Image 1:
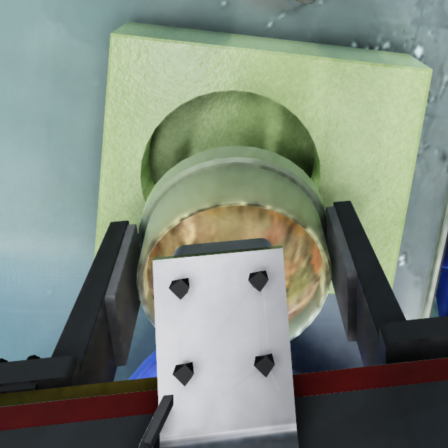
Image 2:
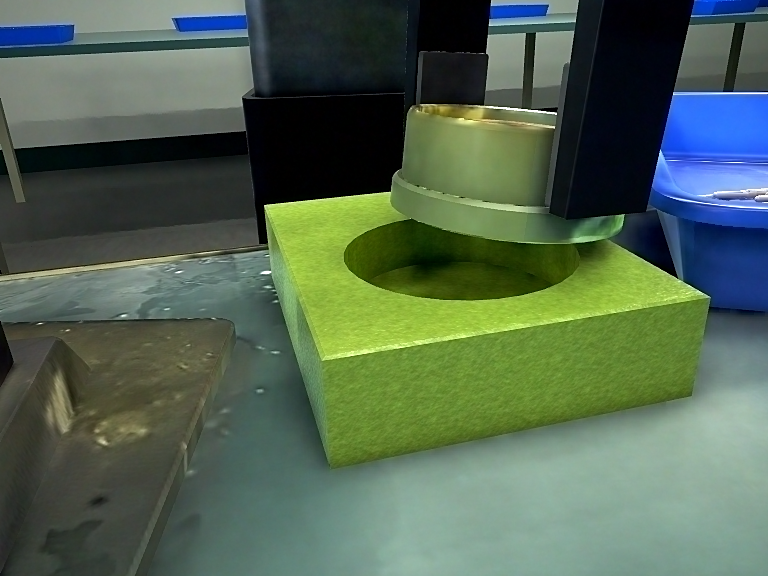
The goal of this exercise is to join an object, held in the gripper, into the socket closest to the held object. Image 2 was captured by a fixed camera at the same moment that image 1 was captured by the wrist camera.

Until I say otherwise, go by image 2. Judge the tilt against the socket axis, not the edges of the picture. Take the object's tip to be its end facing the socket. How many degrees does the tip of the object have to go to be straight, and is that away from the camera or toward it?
5°, away from the camera
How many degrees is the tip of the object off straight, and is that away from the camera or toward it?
5°, toward the camera
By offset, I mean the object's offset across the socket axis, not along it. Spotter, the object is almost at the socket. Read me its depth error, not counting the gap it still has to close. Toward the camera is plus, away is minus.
-9.7 mm
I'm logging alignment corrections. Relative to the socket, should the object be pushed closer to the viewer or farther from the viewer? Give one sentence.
It should be pushed closer to the viewer.
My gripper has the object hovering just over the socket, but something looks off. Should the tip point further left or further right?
Further right.
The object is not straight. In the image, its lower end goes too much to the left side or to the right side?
left
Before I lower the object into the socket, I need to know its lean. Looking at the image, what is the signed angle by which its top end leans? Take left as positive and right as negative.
-5°
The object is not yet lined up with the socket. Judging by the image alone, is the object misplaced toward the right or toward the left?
Toward the right
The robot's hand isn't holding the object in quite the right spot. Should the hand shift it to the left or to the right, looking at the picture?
It should shift it to the left.
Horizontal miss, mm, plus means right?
13.5 mm
